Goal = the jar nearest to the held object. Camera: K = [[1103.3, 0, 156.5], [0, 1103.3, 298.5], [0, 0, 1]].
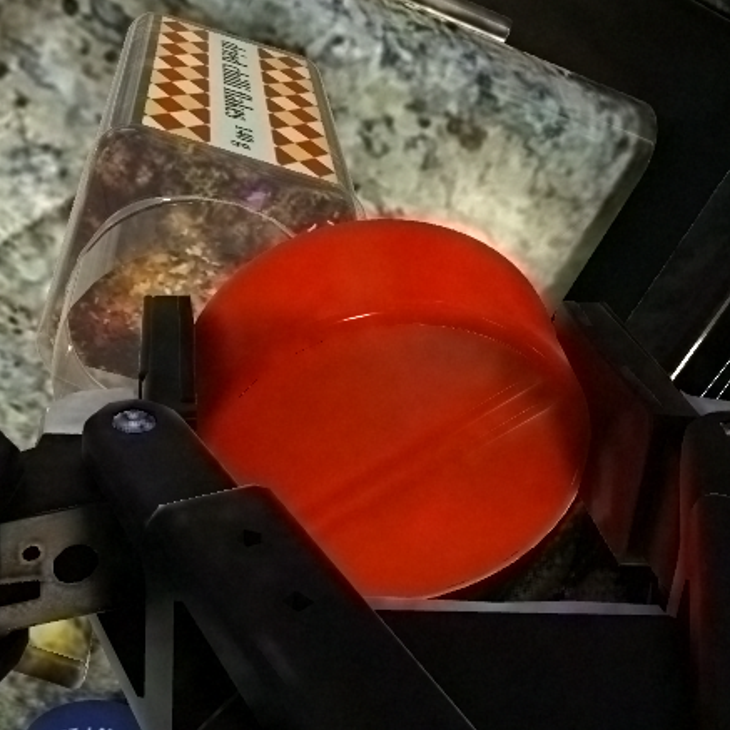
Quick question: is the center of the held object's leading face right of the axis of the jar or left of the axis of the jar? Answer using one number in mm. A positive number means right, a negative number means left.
28
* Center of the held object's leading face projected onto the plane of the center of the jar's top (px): [350, 319]
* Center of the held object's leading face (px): [364, 379]
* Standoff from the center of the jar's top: 19 mm
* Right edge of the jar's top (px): [339, 365]
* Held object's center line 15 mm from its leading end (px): [380, 442]
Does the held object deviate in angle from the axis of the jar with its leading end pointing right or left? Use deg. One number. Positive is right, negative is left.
-1.0
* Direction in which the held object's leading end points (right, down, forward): [0.01, -0.54, 0.84]
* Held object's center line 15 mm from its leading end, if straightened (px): [378, 434]
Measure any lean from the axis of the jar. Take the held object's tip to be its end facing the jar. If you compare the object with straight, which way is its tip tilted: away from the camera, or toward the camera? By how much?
Toward the camera, 5.5 degrees
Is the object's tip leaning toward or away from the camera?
It's leaning toward the camera.
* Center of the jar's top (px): [193, 380]
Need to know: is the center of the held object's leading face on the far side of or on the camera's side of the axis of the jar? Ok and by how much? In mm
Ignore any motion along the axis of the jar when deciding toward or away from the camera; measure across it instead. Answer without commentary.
9 mm to the camera's side
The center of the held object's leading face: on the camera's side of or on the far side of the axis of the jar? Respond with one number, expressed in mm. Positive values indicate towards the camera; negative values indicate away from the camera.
9
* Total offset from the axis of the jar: 29 mm
